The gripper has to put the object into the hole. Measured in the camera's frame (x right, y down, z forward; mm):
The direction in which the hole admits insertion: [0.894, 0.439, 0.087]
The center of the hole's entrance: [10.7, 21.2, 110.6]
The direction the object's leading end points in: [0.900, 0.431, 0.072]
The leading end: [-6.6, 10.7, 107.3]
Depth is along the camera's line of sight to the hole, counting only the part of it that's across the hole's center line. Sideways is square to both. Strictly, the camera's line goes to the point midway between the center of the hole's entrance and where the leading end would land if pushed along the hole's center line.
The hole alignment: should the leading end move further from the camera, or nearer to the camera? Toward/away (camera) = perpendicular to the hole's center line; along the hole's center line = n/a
further
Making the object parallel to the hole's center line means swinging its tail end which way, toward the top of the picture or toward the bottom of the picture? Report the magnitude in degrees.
0°
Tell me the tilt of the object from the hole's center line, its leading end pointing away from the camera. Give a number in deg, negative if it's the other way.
-1
